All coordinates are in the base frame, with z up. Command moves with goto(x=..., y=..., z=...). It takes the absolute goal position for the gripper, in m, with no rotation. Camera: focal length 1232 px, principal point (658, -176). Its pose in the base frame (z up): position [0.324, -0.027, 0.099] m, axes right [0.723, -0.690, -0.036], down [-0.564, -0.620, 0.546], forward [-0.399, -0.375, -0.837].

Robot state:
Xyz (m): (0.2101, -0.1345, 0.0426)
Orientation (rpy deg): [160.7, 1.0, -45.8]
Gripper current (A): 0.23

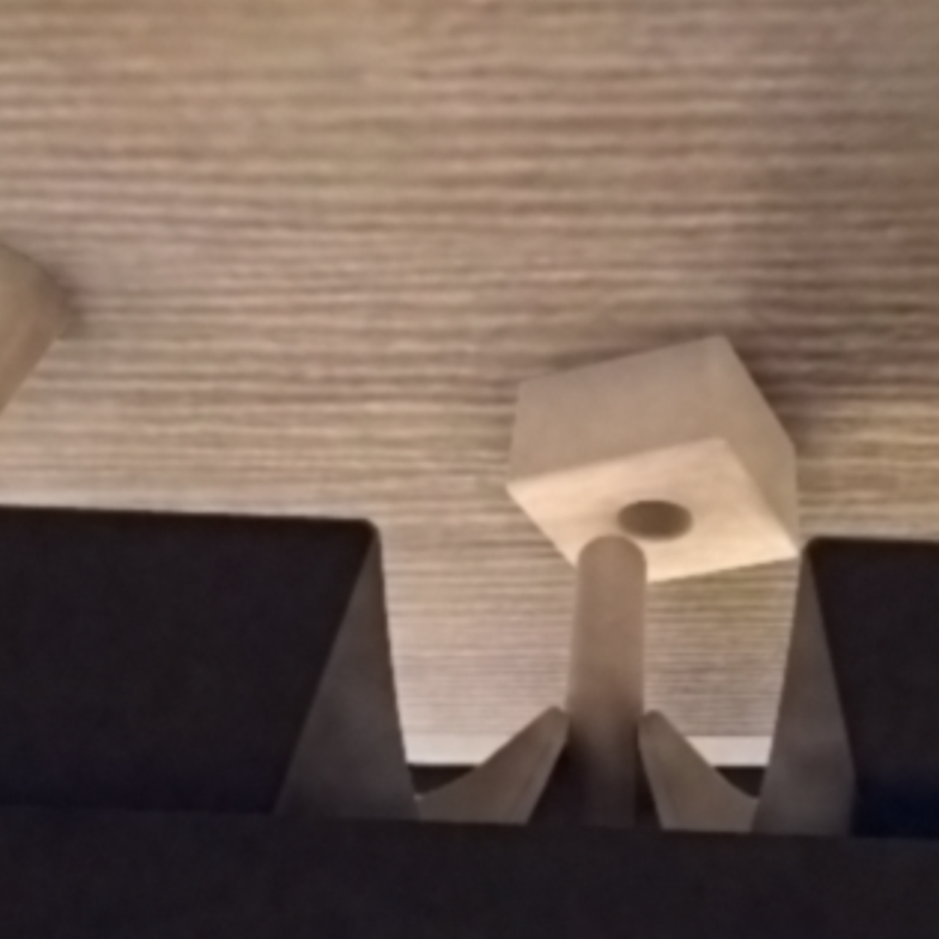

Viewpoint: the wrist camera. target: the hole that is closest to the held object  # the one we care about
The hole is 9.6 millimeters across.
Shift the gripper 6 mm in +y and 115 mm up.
goto(x=0.2101, y=-0.1285, z=0.1576)
